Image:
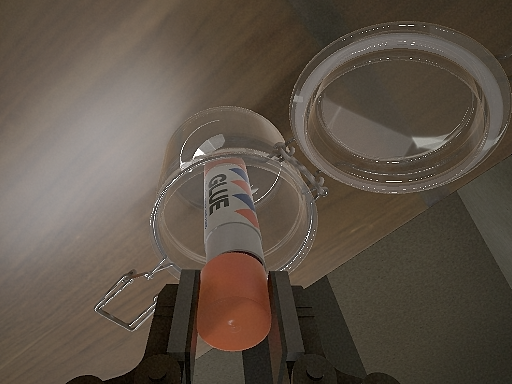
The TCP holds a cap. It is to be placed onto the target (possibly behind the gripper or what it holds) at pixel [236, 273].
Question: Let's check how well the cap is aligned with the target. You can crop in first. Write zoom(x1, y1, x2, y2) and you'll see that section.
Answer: zoom(180, 210, 310, 340)
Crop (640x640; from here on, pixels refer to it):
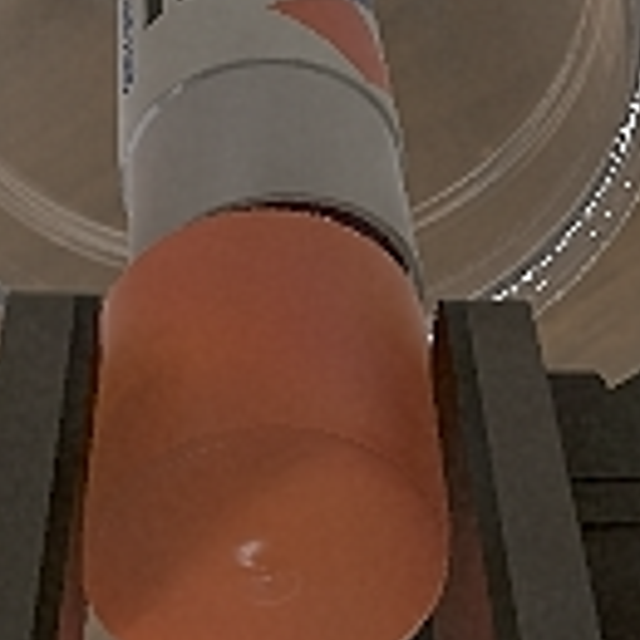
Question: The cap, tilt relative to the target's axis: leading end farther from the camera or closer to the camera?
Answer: Farther
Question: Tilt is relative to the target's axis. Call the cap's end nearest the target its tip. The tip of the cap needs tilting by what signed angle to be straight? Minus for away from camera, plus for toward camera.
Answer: +3.7°
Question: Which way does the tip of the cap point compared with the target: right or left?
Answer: Right
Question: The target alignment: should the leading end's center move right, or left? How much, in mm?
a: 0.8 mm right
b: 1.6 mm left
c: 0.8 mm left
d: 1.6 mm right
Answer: d
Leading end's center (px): [263, 343]
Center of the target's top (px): [278, 310]
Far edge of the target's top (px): [289, 418]
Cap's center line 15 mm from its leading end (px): [265, 472]
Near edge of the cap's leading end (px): [248, 208]
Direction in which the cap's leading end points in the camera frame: [-0.06, -0.44, 0.89]
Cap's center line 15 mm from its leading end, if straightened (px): [276, 480]
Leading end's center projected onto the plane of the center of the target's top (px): [259, 312]
